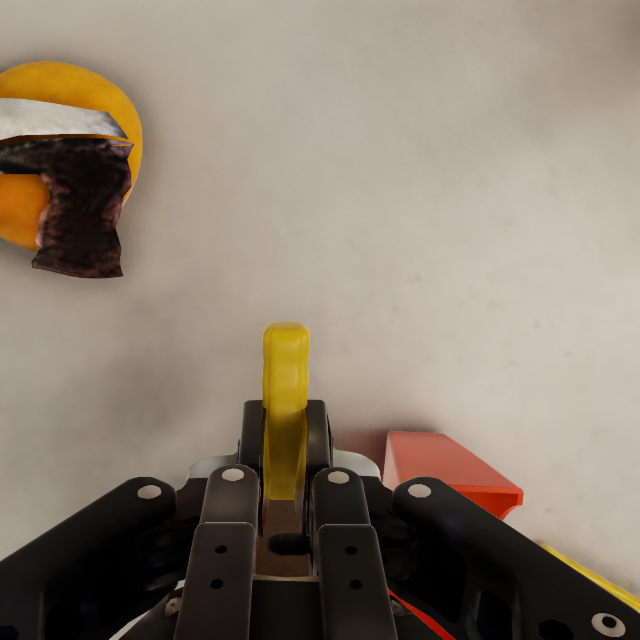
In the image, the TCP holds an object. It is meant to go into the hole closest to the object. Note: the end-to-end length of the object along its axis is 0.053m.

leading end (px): (282, 493)
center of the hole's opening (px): (291, 544)
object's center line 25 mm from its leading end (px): (284, 416)
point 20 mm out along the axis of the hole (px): (293, 482)
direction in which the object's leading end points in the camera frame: [-0.03, 0.96, 0.28]
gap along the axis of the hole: 16 mm
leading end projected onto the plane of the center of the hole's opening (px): (281, 543)
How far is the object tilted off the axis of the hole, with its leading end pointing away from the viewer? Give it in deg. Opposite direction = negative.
6
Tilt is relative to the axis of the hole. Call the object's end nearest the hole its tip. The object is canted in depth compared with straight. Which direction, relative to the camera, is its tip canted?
Away from the camera
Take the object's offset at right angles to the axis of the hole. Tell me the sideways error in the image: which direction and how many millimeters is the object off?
Left, 3 mm
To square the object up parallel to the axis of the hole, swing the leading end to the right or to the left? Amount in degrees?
1° left
